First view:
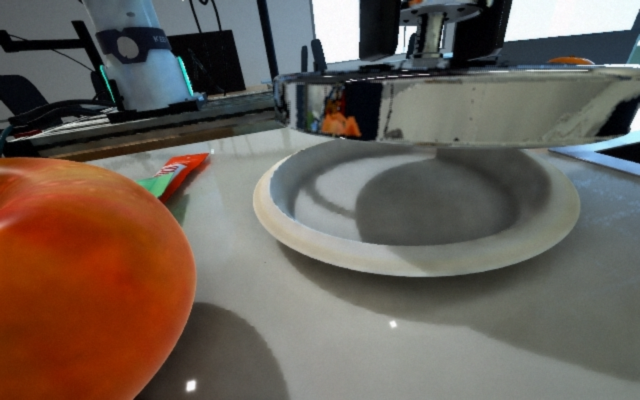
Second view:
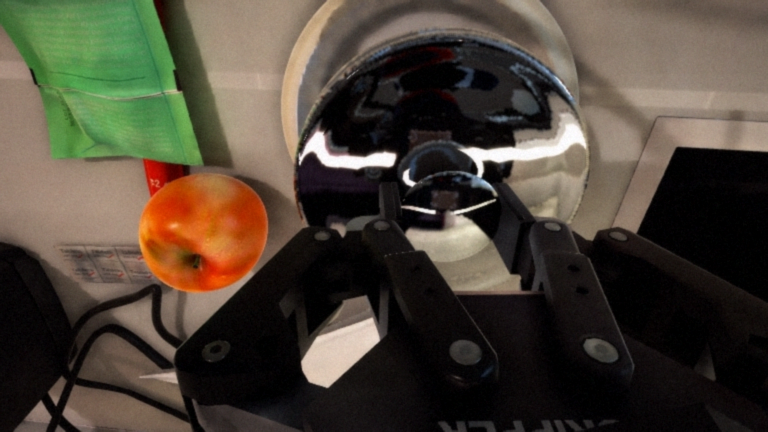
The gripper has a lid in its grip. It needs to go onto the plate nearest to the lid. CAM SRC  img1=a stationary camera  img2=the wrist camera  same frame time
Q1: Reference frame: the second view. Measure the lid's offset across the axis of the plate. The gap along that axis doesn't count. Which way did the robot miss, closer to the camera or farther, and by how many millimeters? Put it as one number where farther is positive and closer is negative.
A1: +10.8 mm
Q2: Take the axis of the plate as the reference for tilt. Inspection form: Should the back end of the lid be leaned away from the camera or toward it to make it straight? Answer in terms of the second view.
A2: The back end should be leaned 2° away from the camera.
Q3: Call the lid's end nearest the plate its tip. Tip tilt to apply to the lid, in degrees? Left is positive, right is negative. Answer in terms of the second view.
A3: -6°
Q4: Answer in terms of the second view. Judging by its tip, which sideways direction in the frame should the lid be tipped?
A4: Right
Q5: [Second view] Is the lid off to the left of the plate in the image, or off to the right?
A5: It's off to the right.
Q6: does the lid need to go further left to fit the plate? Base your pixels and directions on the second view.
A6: yes
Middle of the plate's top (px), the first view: [392, 167]
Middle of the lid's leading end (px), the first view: [416, 115]
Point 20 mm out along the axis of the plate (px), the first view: [394, 131]
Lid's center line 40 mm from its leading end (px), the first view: [432, 9]
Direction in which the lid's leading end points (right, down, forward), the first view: [0.02, 0.90, 0.44]
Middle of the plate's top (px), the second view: [425, 132]
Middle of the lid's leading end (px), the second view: [436, 176]
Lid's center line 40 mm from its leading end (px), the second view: [449, 220]
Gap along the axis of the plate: 28.4 mm
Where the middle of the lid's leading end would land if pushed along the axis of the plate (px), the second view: [435, 151]
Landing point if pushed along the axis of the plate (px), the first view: [412, 172]
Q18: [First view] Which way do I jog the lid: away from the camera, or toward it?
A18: away
